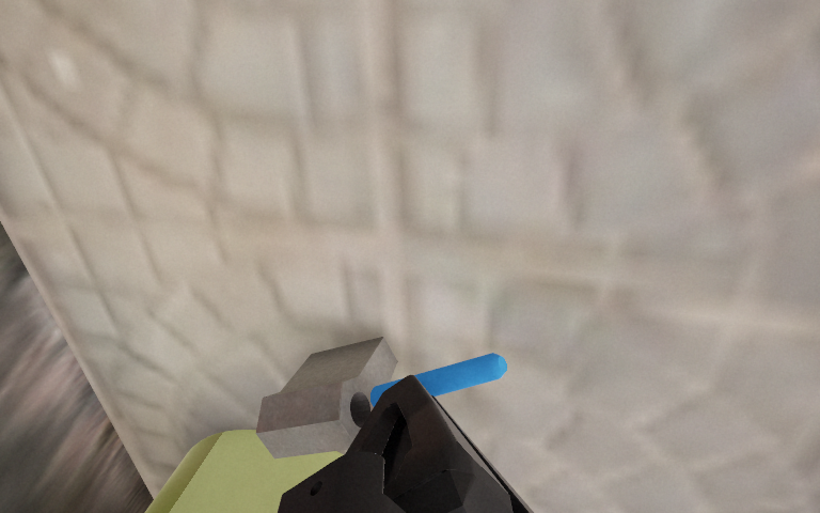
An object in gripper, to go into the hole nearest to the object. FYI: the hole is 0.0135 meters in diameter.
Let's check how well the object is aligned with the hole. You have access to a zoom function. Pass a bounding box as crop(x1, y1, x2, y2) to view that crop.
crop(340, 320, 490, 470)
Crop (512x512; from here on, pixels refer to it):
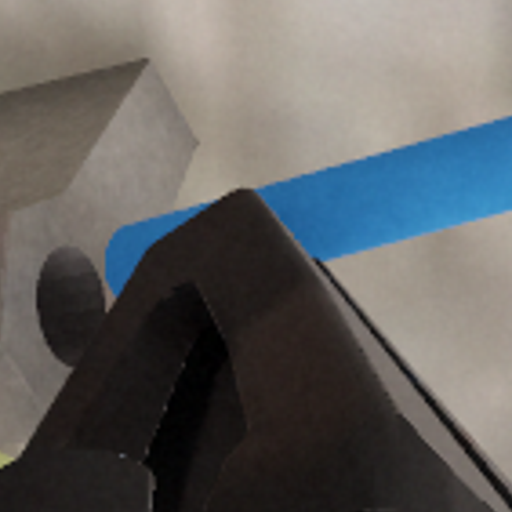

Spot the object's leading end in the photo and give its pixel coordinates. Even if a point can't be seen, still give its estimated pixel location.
(129, 269)

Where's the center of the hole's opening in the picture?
(72, 305)

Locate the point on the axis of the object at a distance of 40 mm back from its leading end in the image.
(416, 189)

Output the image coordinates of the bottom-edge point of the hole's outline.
(80, 368)

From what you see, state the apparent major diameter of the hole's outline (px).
122 px

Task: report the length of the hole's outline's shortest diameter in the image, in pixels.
69 px

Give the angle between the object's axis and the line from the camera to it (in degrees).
47°

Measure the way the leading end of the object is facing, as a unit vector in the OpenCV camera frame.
[-0.75, 0.35, 0.56]

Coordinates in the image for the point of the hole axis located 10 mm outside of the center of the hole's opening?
(144, 293)

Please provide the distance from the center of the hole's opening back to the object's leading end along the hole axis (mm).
8.5 mm

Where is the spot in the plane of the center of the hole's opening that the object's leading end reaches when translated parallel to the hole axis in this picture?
(68, 280)

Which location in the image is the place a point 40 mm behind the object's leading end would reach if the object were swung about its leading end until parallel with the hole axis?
(452, 212)

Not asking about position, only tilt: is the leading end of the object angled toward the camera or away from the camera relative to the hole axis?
Away

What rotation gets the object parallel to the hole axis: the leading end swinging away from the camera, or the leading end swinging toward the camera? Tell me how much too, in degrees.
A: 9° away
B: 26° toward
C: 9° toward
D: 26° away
C

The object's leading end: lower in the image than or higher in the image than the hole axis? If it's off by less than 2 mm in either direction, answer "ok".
Higher

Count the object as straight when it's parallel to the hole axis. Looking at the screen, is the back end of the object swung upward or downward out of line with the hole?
upward

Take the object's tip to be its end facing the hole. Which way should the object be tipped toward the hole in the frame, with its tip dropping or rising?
rising

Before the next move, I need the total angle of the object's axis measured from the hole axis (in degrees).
10°
